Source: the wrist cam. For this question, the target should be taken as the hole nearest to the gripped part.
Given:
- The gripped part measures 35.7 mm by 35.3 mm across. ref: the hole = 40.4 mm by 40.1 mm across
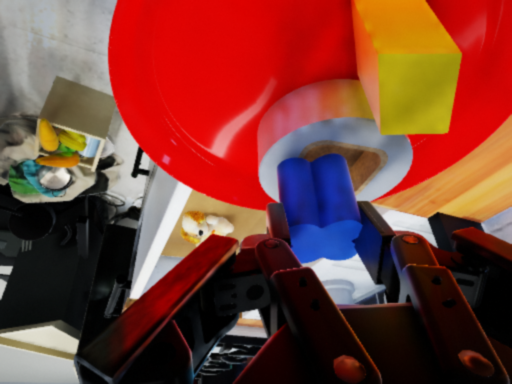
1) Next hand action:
Swing the gripped part's back end 4.5° away from the camera, pivoting on its leading end. Roll it 21.9° clockwise, as seen from its back end. Shift the gripped part 12 mm right. Then guide it straight in.
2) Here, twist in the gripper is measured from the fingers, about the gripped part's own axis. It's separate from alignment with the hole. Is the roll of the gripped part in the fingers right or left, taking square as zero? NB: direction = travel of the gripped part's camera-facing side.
left
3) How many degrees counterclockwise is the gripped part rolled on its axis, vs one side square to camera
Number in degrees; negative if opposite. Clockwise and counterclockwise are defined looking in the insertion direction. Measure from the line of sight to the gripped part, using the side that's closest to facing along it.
-6.5
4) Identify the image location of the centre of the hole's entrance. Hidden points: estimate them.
(333, 173)
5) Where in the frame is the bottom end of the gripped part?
(311, 179)
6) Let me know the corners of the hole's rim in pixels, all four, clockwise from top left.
(313, 141), (388, 154), (350, 198), (284, 189)
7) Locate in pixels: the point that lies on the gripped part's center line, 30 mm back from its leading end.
(319, 226)
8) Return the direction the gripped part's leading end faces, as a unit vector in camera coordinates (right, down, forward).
[-0.03, -0.78, 0.63]
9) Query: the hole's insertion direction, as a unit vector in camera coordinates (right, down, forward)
[-0.02, -0.83, 0.56]
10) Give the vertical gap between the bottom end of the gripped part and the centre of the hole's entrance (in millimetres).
2 mm
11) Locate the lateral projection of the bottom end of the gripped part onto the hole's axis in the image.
(334, 175)
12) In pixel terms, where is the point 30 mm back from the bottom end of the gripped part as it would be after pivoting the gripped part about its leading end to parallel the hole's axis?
(318, 229)
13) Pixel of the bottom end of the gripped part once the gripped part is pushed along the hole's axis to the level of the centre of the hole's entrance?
(310, 176)
